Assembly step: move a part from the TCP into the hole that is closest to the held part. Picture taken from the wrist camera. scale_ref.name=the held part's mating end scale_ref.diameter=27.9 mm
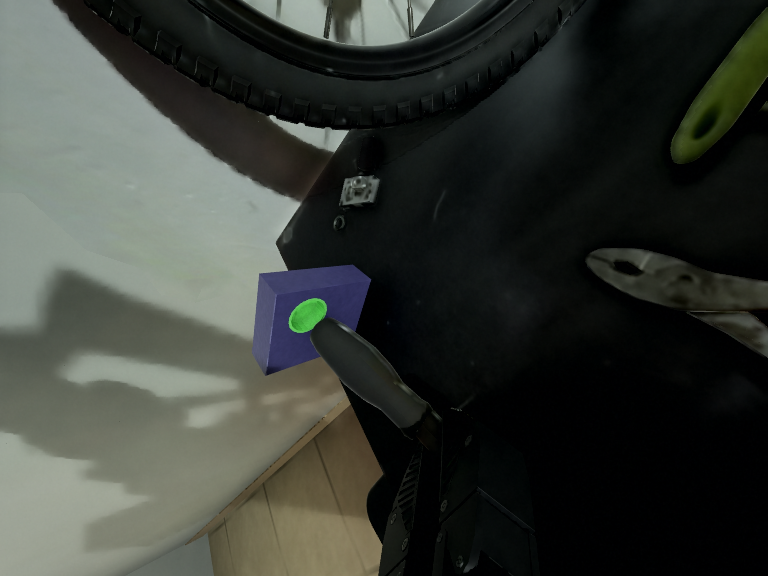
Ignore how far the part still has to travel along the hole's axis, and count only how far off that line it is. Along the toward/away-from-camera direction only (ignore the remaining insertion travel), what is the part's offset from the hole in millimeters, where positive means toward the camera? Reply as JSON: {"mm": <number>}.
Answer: {"mm": -10}
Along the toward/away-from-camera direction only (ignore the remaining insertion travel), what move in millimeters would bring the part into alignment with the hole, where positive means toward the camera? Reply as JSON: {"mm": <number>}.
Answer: {"mm": 10}
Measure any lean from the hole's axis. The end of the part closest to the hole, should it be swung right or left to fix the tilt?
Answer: It should be swung right.
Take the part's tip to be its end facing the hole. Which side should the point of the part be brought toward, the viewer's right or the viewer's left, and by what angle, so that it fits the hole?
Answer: The viewer's right, 3°
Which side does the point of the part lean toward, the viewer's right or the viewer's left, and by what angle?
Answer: The viewer's left, 3°
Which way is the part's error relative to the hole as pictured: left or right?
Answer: Right
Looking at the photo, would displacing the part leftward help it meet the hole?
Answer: Yes
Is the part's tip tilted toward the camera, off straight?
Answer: Yes.
